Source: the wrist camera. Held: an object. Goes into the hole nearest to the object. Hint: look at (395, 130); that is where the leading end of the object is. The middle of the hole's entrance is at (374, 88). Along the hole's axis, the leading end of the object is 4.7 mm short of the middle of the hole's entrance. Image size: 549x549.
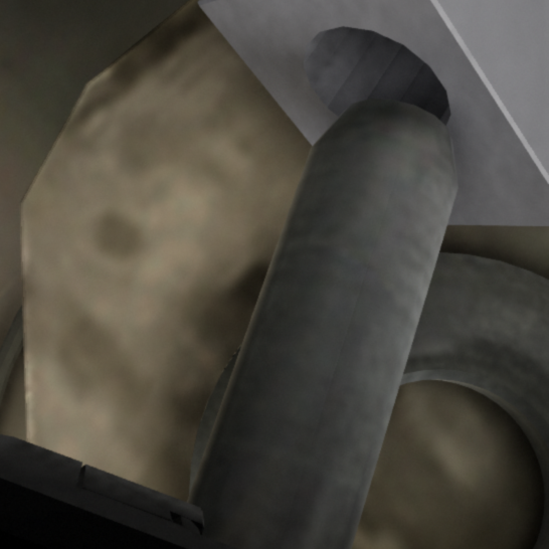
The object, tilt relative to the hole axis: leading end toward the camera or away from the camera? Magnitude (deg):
Toward, 2 degrees
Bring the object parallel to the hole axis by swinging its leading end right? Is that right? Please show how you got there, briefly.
Leading end at (395, 130)
50 mm back along its center line: (302, 420)
If it were straight, that would be at (234, 384)
The difference has a component of 77.3 px right
At about 6.89 px/mm, that's 77.3 / 6.89 = 11.2 mm
Its tail end leans asin(11.2 / 50) = 13° that way, so its leading end points left
Final answer: Yes
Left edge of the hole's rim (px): (305, 47)
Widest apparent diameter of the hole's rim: 162 px
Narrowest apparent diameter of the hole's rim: 96 px
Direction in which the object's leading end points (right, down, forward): [0.34, -0.90, 0.26]
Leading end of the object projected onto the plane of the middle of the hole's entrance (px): (408, 109)
